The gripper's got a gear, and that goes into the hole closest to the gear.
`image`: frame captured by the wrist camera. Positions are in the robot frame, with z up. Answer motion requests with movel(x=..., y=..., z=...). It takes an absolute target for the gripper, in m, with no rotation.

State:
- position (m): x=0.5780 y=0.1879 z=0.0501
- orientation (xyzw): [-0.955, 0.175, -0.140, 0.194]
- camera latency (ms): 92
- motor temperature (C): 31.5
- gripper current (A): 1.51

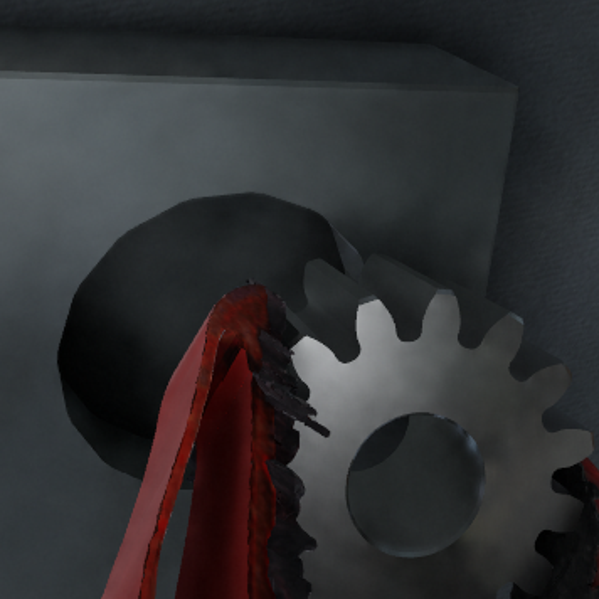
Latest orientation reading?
[-0.955, 0.175, -0.140, 0.194]

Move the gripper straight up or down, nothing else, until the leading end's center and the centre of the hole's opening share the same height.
movel(x=0.5780, y=0.1879, z=0.0399)
